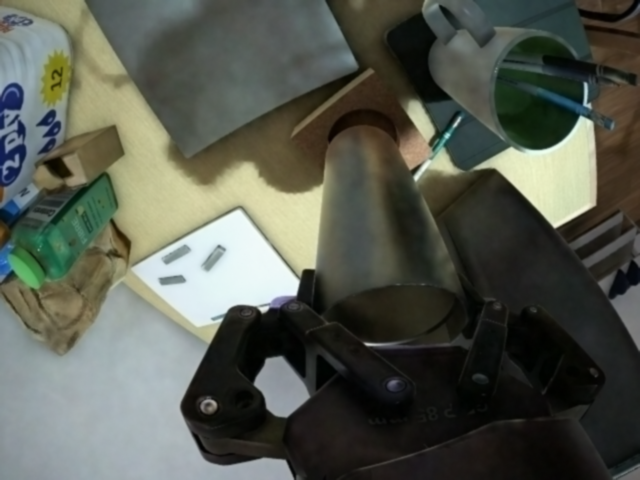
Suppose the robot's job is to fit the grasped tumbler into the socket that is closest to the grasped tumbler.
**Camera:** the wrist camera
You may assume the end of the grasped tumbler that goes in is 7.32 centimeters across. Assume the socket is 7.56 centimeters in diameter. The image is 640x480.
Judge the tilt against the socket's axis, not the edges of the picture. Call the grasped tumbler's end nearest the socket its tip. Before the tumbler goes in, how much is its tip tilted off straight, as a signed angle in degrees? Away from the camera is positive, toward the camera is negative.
-2°

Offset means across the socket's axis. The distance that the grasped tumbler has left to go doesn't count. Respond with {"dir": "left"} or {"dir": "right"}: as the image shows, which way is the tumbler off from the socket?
{"dir": "left"}

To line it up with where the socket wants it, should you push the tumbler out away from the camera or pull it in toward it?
Pull in

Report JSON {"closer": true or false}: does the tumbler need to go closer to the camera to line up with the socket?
{"closer": true}
